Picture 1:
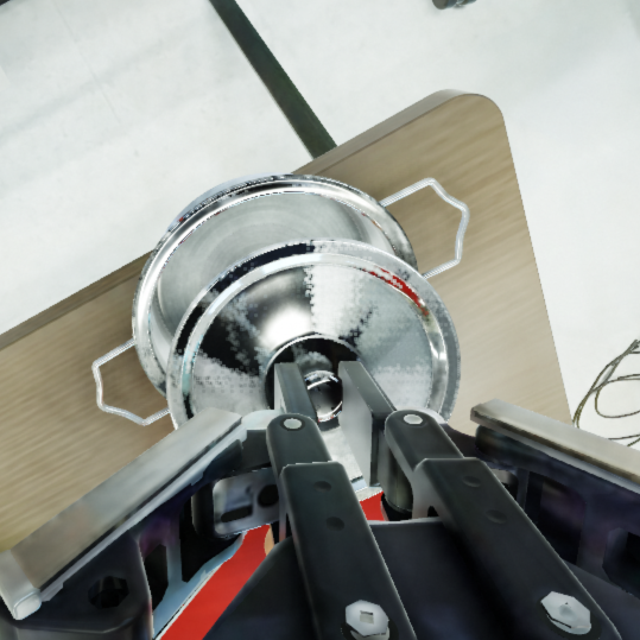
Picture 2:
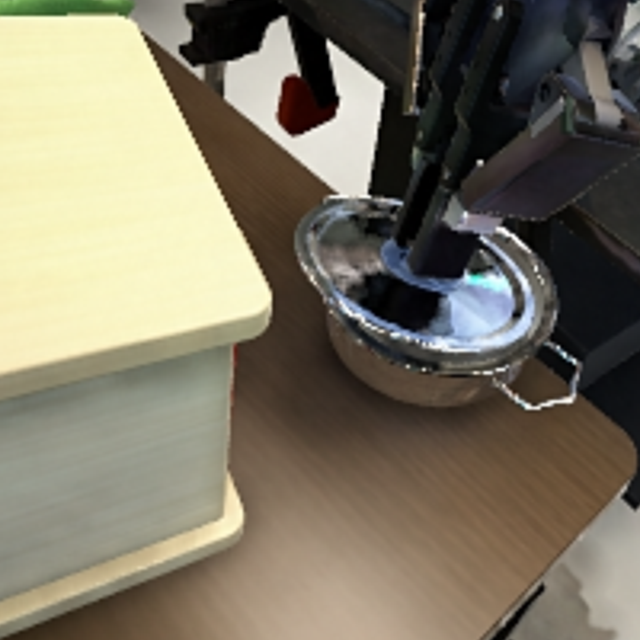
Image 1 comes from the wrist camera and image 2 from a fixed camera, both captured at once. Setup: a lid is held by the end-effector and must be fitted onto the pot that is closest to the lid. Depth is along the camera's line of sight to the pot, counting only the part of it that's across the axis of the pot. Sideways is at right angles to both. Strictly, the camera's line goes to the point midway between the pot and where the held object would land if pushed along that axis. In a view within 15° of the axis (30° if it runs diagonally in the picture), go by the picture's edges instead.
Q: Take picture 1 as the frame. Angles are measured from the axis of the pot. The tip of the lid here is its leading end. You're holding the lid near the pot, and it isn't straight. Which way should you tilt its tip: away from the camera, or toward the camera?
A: toward
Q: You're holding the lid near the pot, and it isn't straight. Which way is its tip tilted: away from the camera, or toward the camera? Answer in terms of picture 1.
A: away
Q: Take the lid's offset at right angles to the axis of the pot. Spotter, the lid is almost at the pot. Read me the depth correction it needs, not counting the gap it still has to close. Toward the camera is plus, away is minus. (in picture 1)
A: +18 mm
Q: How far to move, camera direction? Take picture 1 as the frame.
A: 18 mm toward the camera.
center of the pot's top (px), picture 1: (280, 320)
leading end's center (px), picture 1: (313, 381)
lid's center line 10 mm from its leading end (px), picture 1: (319, 395)
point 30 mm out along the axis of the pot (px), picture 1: (305, 372)
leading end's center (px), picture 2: (419, 271)
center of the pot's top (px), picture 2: (443, 280)
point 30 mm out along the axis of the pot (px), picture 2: (458, 225)
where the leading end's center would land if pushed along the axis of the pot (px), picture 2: (412, 297)
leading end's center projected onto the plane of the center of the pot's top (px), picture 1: (301, 356)
